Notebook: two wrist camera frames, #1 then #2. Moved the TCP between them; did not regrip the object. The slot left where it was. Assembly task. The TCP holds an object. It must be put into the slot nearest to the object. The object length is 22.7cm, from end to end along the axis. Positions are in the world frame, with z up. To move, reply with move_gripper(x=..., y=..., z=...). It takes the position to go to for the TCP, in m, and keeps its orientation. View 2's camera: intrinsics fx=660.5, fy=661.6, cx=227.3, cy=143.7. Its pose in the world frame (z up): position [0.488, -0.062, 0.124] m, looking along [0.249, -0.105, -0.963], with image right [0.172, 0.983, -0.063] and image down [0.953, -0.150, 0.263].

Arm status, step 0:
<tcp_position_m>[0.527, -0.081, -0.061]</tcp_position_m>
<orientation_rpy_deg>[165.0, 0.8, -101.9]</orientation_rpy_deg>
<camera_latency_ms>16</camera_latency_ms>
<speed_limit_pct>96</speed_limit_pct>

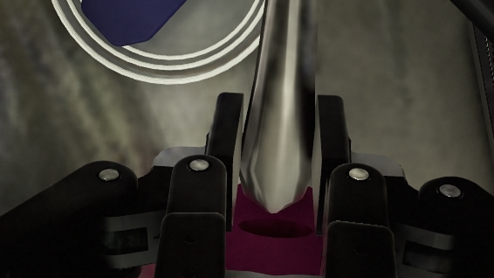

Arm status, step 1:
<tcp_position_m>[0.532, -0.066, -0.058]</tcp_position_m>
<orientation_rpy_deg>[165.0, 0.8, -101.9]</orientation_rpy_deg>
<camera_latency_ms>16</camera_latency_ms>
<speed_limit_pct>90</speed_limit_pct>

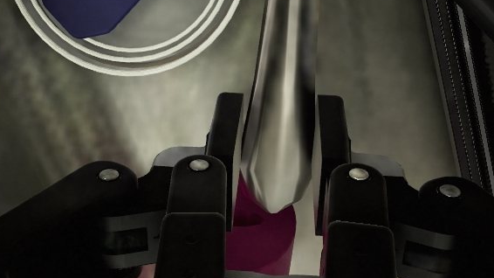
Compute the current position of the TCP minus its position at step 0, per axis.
[0.005, 0.015, 0.003]
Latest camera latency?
16 ms
